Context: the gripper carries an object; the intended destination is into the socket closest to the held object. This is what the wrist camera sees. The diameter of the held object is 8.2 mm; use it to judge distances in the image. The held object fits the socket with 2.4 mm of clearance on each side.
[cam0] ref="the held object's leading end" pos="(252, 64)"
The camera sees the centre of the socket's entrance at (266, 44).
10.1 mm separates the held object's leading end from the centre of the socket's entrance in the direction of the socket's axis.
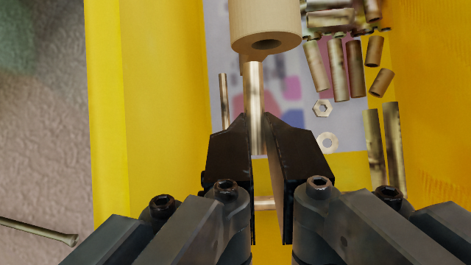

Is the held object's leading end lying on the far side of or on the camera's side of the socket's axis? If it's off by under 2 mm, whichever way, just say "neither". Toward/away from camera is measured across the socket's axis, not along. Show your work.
Leading end at (252, 64), socket at (266, 44)
Gap along the axis ≈ 10.1 mm
Pushed straight in, it lands at (250, 40)
Its miss has a component of 6.0 px towards the camera
Scale that way ≈ 0.81 px/mm
Offset = 6.0 / 0.81 = 7.4 mm
Answer: camera's side

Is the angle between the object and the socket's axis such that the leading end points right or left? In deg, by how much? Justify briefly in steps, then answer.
Leading end at (252, 64)
30 mm back along its center line: (255, 137)
If it were straight, that would be at (257, 137)
The difference has a component of 1.5 px left
At about 2.49 px/mm, that's 1.5 / 2.49 = 0.6 mm
Its rear end leans asin(0.6 / 30) = 1° that way, so its leading end points right
Answer: 1° right

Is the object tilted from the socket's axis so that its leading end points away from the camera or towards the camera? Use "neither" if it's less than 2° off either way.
neither
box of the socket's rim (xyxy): [251, 39, 281, 49]
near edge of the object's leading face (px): (251, 61)
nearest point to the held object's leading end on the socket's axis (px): (268, 67)
